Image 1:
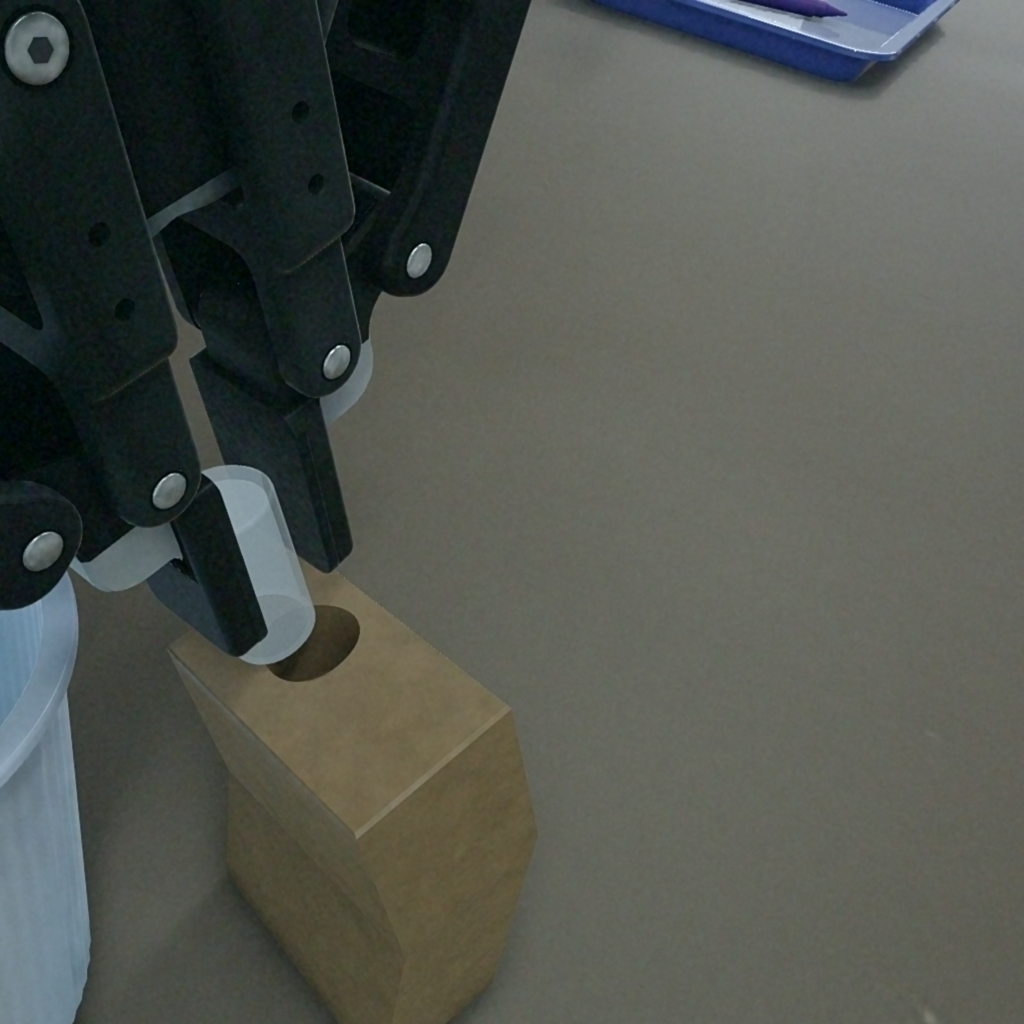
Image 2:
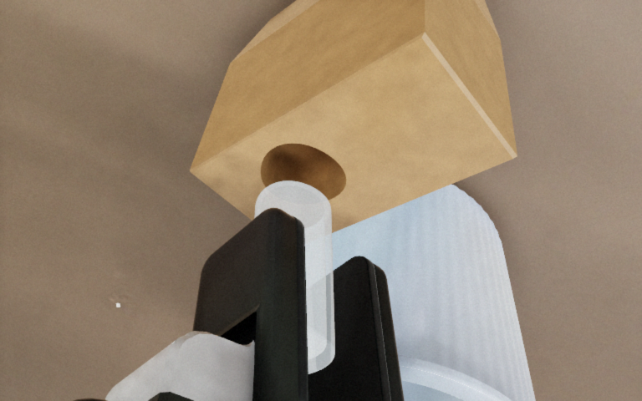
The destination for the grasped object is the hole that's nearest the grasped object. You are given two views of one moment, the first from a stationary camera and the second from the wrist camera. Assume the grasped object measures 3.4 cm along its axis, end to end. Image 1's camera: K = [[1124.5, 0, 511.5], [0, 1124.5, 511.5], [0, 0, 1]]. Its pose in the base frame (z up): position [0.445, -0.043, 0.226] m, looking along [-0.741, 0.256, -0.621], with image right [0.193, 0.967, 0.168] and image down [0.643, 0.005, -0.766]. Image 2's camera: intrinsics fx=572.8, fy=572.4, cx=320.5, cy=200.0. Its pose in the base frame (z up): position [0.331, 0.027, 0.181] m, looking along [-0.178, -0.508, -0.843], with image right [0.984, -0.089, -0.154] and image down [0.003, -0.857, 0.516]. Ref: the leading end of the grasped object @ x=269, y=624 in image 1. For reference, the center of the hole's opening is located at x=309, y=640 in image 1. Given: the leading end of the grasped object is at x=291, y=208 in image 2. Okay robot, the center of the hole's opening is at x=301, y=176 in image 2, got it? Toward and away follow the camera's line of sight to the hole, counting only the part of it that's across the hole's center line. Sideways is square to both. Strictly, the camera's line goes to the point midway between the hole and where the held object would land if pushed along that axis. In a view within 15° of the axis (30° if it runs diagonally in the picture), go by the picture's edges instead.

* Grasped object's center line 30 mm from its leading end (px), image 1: x=230, y=516
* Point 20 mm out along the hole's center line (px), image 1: x=279, y=560
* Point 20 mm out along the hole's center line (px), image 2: x=286, y=256
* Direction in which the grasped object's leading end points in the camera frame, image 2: [-0.03, -0.69, 0.72]
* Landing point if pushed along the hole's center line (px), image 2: x=294, y=196
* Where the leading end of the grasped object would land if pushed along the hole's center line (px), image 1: x=274, y=638

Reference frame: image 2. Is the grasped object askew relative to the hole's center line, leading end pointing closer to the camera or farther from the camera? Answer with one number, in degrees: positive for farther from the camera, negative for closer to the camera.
6

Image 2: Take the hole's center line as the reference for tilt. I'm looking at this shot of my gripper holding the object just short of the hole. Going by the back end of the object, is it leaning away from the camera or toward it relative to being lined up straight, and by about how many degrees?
Toward the camera, 6°

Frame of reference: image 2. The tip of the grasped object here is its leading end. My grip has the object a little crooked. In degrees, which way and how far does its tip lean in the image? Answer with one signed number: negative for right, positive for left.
8°

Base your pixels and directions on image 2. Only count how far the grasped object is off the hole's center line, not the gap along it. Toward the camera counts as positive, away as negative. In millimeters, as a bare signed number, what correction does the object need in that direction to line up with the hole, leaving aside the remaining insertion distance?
7

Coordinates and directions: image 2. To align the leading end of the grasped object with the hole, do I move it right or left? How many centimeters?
Right, 0.1 cm

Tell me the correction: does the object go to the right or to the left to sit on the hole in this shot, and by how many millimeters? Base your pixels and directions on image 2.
To the right, 1 millimeter

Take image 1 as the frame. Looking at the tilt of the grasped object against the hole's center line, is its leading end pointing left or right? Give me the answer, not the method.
Left

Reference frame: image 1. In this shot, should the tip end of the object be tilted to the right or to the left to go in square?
It should be tilted to the right.

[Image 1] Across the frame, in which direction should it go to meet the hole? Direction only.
right

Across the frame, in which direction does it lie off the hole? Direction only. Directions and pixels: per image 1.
left
